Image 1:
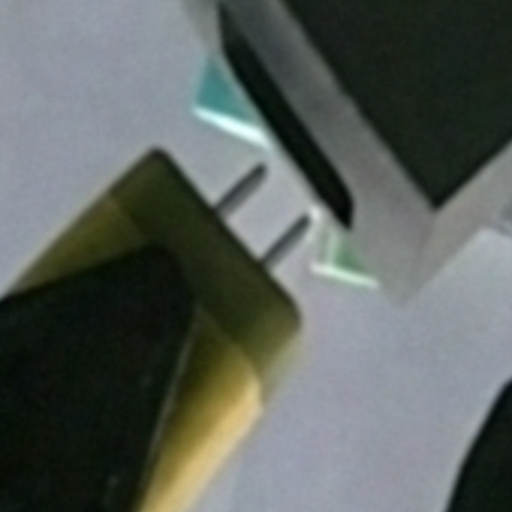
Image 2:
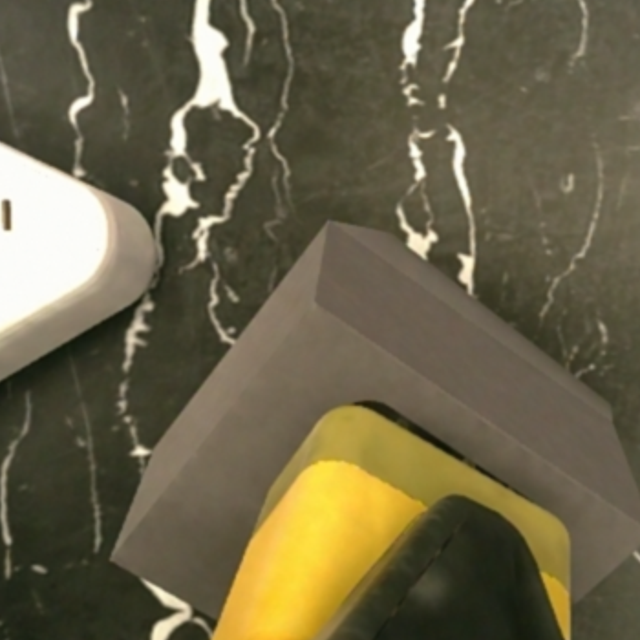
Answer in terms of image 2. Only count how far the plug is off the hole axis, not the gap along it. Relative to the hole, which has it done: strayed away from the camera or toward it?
toward
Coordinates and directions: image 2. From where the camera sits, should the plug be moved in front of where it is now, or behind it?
behind
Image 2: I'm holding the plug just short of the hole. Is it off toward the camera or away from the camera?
It's off toward the camera.
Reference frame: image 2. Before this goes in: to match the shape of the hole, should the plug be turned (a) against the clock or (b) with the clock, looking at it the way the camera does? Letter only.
b
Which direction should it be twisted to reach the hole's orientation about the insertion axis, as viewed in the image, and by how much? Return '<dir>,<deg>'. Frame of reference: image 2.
clockwise,6
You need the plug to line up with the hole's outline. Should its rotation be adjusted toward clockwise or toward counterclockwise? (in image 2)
It should be adjusted toward clockwise.
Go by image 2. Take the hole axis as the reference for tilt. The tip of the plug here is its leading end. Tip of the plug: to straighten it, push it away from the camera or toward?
Away
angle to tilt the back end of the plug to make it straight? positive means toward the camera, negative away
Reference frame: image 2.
+5°
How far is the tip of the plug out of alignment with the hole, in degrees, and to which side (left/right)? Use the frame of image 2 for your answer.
9 degrees, right
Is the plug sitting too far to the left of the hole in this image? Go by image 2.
No
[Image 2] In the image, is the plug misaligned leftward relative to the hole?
No
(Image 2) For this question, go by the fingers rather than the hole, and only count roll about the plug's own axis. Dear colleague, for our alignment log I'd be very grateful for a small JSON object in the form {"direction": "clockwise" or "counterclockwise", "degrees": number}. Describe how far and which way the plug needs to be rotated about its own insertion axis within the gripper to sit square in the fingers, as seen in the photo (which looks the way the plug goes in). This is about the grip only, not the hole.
{"direction": "clockwise", "degrees": 8}
